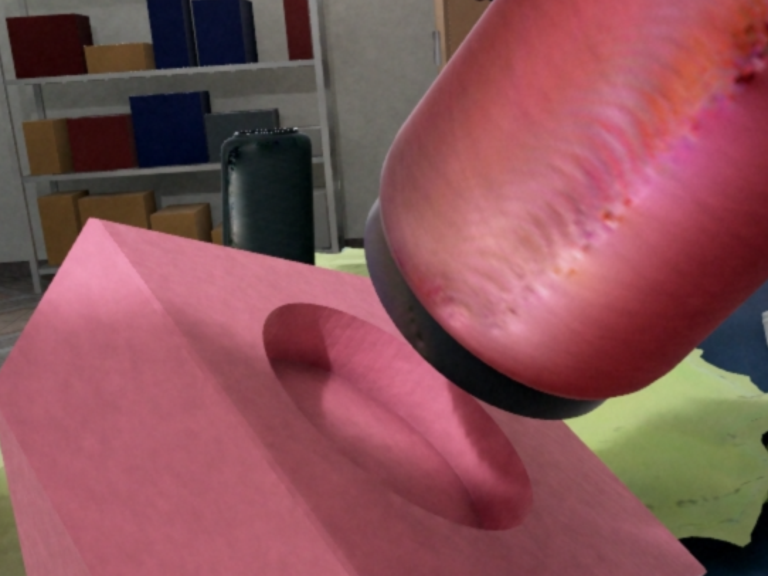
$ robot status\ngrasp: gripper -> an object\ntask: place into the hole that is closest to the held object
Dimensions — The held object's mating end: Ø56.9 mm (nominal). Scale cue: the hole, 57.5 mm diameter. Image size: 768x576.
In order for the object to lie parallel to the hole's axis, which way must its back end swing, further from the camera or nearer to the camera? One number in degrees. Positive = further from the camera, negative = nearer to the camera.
24
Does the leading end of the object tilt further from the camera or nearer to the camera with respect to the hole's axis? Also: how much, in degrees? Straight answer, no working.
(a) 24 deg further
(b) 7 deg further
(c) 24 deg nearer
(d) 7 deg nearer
a
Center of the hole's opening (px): [403, 407]
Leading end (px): [499, 289]
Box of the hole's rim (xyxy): [263, 303, 532, 530]
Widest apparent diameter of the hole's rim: 329 px
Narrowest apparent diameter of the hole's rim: 128 px
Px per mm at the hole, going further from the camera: 2.2
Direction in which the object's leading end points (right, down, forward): [-0.48, 0.58, 0.66]
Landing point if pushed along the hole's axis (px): [407, 407]
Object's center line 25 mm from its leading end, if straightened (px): [592, 170]
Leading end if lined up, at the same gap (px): [495, 289]
